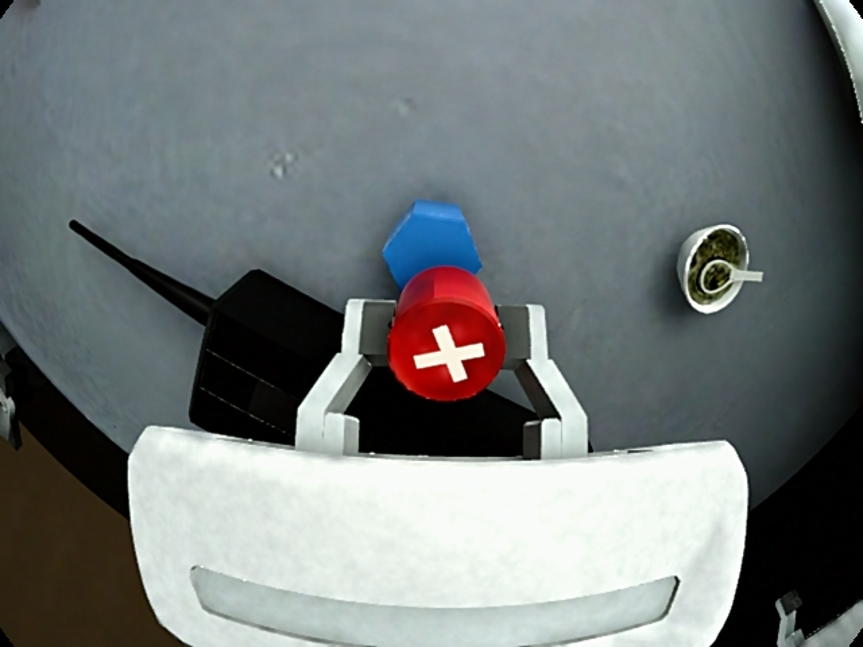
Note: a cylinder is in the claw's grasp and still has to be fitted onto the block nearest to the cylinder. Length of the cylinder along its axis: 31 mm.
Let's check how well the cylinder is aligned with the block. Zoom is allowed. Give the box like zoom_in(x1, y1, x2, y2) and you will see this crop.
zoom_in(310, 200, 580, 470)
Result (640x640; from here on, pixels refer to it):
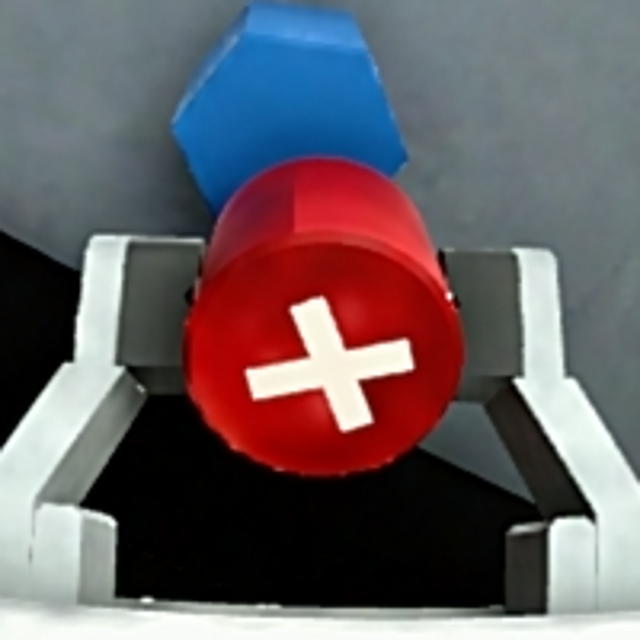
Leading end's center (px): (319, 261)
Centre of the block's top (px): (291, 143)
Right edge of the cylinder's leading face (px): (429, 255)
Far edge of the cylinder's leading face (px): (325, 358)
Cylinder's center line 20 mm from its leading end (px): (321, 323)
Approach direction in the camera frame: [-0.01, -0.47, 0.88]
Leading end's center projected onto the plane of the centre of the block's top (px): (318, 252)
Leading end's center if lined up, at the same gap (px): (291, 150)
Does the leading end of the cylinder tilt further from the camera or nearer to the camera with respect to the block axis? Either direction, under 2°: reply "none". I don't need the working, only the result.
Further
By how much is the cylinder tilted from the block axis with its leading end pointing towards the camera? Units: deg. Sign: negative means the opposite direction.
-4
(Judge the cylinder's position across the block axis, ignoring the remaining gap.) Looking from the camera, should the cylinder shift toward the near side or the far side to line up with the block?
Near side
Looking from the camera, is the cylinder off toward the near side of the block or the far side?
Far side
